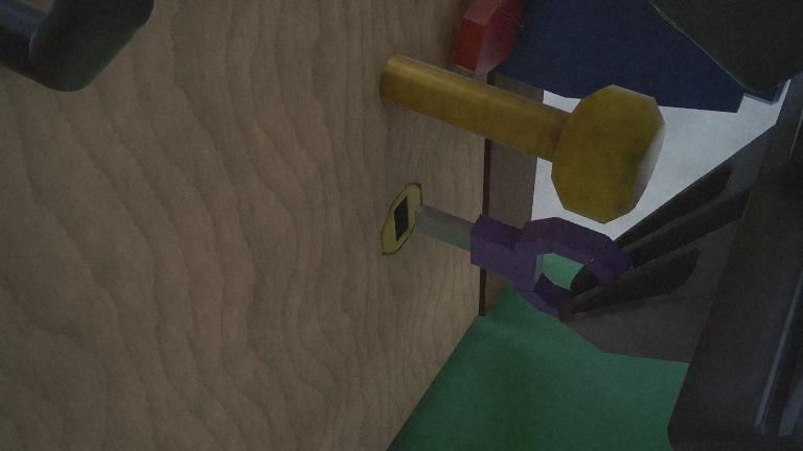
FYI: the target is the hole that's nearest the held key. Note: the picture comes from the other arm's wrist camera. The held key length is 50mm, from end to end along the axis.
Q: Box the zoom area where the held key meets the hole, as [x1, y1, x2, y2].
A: [330, 130, 520, 320]
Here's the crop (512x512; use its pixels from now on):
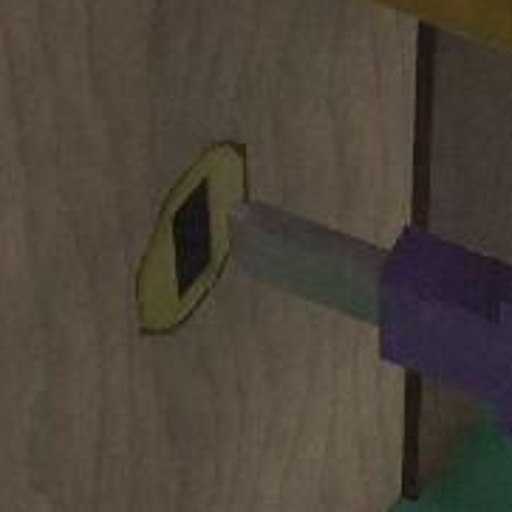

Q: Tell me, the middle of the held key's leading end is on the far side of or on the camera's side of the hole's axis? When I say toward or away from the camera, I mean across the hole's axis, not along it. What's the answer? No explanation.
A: camera's side

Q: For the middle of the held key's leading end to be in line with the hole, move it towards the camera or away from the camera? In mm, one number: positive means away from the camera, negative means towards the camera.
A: 8.1

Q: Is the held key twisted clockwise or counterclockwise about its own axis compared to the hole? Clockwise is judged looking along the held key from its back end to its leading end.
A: counterclockwise

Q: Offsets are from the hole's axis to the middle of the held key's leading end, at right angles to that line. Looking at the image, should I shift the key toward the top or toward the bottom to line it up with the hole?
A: Shift it toward the bottom of the image.

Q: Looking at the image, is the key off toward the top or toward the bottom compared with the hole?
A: It's off toward the top of the image.

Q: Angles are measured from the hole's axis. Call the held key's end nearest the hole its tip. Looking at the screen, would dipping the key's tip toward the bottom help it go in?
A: No

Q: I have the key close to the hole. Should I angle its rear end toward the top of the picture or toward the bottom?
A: Bottom

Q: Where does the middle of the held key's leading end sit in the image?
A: (229, 229)

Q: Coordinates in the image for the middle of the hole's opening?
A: (192, 238)

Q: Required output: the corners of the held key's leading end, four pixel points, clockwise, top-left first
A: (232, 193), (238, 243), (226, 264), (219, 215)

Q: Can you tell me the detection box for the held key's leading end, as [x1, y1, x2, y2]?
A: [219, 193, 238, 264]

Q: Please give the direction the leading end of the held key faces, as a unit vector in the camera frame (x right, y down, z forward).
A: [-0.89, -0.35, 0.29]

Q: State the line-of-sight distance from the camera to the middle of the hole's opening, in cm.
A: 21.1 cm

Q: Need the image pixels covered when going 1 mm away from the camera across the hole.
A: 4.1

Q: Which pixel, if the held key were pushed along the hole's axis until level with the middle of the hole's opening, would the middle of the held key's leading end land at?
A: (170, 203)

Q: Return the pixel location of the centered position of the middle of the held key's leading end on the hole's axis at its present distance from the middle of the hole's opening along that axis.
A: (249, 264)

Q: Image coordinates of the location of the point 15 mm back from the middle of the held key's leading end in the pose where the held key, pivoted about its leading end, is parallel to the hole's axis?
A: (382, 296)
